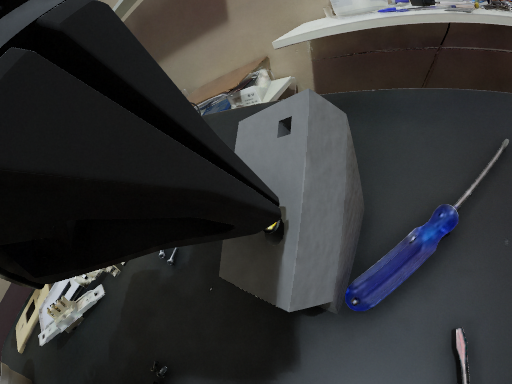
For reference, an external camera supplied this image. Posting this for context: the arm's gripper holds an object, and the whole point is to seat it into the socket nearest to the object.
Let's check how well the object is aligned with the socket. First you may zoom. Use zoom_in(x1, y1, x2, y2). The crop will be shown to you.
zoom_in(230, 160, 330, 260)
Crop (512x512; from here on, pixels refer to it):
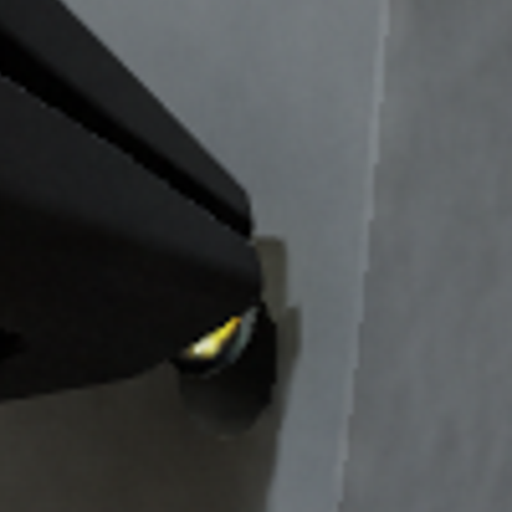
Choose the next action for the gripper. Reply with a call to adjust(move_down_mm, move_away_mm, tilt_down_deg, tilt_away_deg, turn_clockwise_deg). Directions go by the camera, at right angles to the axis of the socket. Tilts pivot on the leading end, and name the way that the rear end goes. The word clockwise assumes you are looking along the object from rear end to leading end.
adjust(3.9, 1.0, -1, -1, 0)
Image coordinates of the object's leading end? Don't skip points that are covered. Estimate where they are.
(220, 305)
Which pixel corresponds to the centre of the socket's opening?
(225, 361)
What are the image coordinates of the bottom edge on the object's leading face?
(212, 378)
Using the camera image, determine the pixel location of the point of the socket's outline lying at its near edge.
(278, 368)
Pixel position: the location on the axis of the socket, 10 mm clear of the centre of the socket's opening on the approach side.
(110, 349)
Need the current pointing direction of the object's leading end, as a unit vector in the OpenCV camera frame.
[0.81, 0.16, 0.56]
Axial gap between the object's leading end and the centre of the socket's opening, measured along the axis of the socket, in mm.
1.9 mm
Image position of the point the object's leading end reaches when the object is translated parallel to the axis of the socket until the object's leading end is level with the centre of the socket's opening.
(240, 308)
